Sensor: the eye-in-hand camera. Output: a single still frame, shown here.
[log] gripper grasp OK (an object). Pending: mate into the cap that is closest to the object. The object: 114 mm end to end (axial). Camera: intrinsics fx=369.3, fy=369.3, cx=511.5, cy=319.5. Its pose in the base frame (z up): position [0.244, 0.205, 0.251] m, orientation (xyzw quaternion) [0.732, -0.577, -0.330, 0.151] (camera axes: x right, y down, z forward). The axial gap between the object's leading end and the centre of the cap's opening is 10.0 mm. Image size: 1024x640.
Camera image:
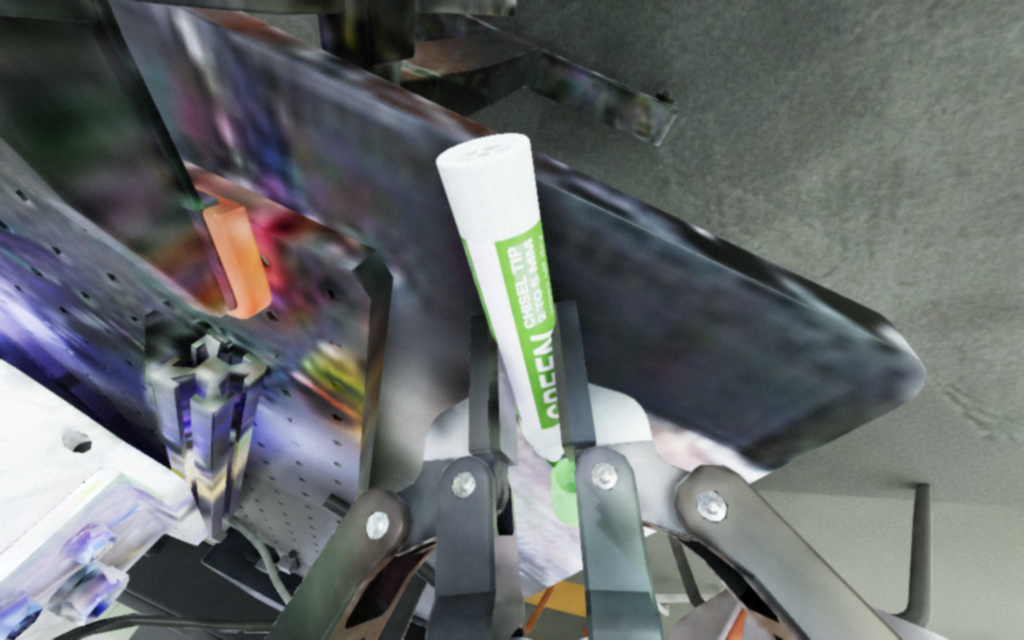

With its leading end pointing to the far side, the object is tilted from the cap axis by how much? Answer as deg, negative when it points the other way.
1.8

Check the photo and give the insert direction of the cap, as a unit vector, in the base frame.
[-0.97, -0.24, 0.00]

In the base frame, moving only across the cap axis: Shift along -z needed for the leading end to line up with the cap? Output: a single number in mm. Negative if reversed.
1.4
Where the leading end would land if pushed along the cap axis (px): x=555, y=475
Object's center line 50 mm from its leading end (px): x=532, y=373
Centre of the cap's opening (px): x=572, y=476

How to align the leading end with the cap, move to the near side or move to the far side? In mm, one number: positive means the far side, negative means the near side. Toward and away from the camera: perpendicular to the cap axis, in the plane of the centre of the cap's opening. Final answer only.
-0.3

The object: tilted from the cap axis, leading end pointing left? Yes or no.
No

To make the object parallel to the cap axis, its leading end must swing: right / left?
Left
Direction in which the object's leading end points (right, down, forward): [0.20, 0.76, 0.61]
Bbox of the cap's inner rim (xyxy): [555, 460, 589, 493]
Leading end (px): x=553, y=461

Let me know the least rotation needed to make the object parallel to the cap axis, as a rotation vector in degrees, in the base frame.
[-1, 3, -4]

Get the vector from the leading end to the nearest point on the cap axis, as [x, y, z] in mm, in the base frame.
[1.6, -6.4, -1.4]

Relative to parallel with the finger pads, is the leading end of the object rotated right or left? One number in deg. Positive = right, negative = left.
0.2
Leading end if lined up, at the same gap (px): x=571, y=462
